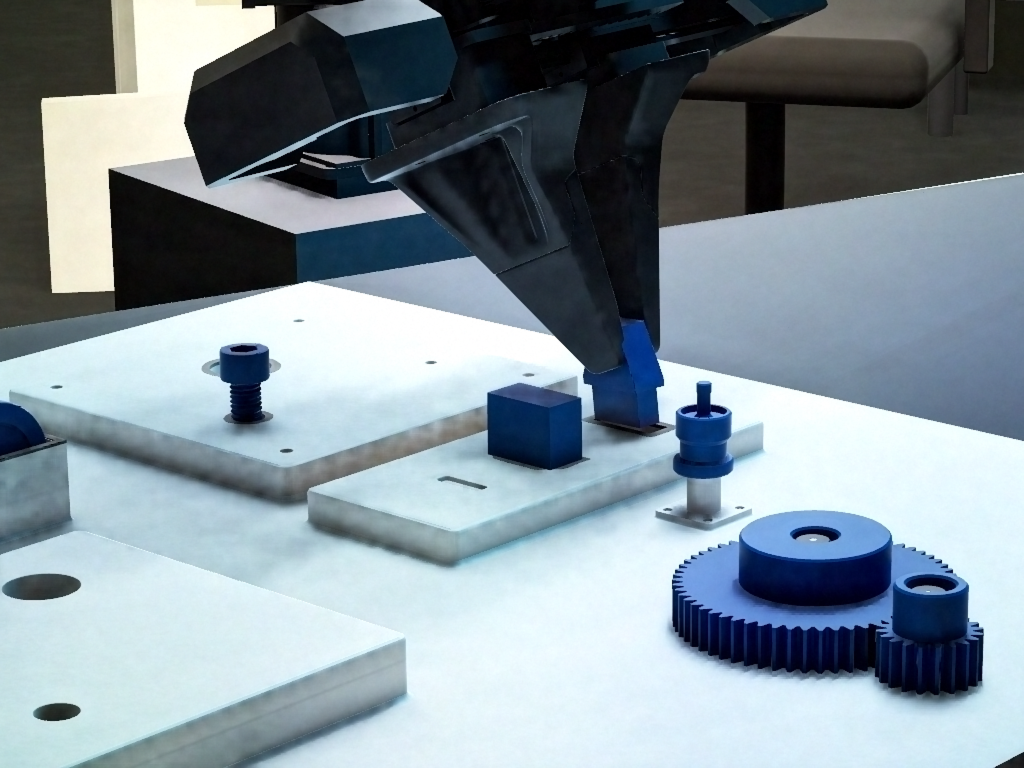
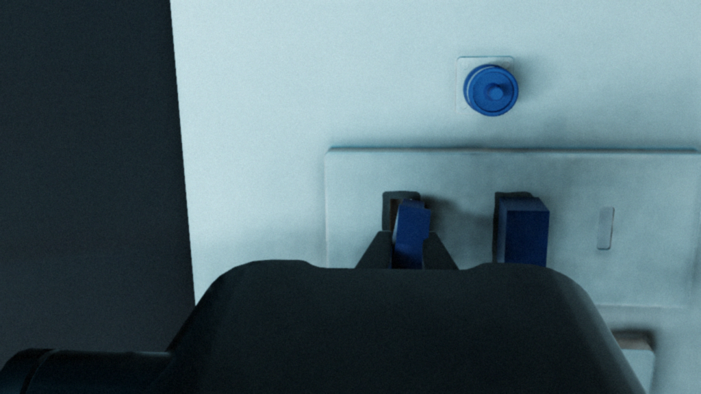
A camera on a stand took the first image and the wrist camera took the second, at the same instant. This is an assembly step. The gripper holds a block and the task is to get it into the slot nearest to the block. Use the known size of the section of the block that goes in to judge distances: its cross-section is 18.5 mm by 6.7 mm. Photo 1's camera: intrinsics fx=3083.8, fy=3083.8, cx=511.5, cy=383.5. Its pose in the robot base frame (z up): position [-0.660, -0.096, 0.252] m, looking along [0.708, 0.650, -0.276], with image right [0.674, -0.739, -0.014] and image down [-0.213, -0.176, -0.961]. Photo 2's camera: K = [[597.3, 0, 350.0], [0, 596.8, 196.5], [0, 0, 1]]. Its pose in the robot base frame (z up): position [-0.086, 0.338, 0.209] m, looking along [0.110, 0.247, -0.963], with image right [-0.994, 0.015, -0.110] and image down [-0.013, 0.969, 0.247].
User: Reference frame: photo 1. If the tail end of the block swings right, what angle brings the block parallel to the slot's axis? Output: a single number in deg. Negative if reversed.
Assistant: +4.9
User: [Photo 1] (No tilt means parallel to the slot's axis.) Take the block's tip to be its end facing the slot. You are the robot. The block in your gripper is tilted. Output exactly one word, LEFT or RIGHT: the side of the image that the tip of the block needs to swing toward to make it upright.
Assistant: LEFT
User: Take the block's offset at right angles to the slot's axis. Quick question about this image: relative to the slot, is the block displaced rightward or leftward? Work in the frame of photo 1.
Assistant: It's displaced leftward.
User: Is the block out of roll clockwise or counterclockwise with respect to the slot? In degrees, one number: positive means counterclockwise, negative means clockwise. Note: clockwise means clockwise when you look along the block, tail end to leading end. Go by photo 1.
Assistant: -10.6
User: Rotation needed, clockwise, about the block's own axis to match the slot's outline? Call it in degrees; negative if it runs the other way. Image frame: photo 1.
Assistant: -10.6
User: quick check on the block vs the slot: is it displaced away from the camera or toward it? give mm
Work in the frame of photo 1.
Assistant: toward the camera, 2.4 mm
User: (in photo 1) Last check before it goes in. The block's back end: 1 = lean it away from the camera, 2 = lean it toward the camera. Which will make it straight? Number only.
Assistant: 2
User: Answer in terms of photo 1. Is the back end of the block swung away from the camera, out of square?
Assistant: Yes
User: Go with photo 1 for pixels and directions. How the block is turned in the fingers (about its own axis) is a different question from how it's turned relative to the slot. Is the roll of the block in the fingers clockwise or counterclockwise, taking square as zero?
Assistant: Clockwise
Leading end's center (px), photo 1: [627, 420]
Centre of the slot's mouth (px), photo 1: [630, 423]
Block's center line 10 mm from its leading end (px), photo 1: [623, 383]
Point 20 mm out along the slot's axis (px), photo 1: [630, 348]
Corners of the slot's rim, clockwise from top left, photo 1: [592, 419], [611, 413], [668, 427], [650, 433]
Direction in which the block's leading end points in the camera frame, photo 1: [0.10, 0.97, 0.22]
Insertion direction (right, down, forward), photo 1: [0.01, 0.96, 0.28]
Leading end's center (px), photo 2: [408, 226]
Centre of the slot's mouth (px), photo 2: [400, 227]
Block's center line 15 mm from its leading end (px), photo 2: [408, 245]
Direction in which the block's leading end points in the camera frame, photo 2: [0.09, -0.34, 0.94]
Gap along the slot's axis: 1.4 mm
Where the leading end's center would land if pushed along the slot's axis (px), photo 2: [408, 224]
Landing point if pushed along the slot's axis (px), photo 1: [627, 426]
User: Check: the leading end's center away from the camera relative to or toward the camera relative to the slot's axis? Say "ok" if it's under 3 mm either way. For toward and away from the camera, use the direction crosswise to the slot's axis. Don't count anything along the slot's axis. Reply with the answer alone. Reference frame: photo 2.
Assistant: ok
